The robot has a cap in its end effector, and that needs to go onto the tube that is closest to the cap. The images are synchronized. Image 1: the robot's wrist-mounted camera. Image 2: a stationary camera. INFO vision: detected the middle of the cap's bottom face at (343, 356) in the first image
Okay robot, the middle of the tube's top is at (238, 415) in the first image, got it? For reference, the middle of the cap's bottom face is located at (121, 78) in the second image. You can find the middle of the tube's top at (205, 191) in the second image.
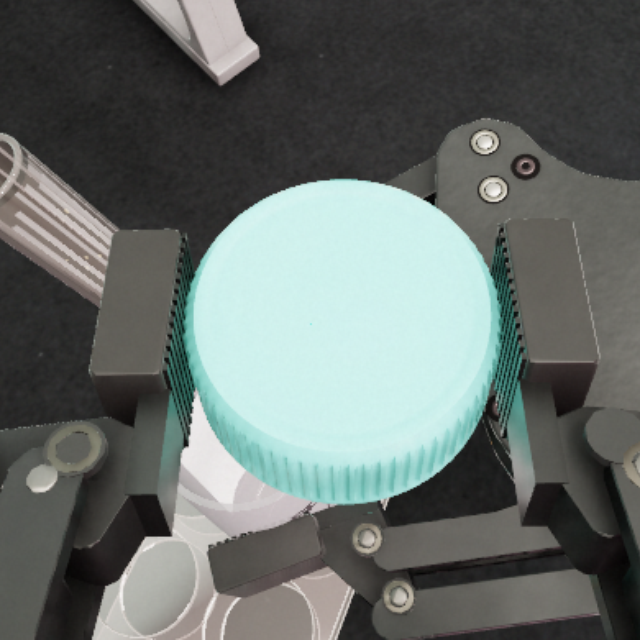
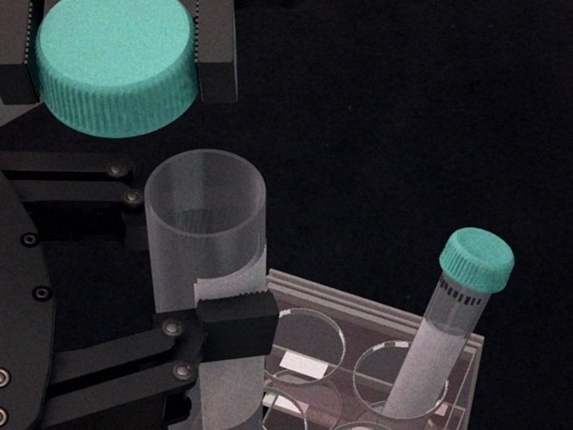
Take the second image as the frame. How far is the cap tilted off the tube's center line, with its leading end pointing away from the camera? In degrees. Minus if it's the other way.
3
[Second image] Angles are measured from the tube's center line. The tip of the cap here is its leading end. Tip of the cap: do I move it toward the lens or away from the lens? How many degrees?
Toward the lens, 3°
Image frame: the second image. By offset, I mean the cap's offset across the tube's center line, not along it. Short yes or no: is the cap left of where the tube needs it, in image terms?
Yes
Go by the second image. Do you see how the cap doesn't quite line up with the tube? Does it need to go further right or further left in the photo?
It needs to go further right.
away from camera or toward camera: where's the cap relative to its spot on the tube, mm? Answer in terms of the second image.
away from camera, 3.9 mm
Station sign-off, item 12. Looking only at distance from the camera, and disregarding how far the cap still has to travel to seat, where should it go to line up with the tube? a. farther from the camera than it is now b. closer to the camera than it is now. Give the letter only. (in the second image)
b
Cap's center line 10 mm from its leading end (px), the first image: (342, 321)
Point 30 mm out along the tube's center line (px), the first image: (206, 351)
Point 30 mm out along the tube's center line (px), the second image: (199, 96)
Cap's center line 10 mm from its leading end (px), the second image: (116, 45)
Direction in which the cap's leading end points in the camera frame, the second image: [0.01, 0.62, 0.78]
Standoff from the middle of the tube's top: 33.2 mm
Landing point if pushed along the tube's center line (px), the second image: (133, 185)
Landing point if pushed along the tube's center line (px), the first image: (348, 427)
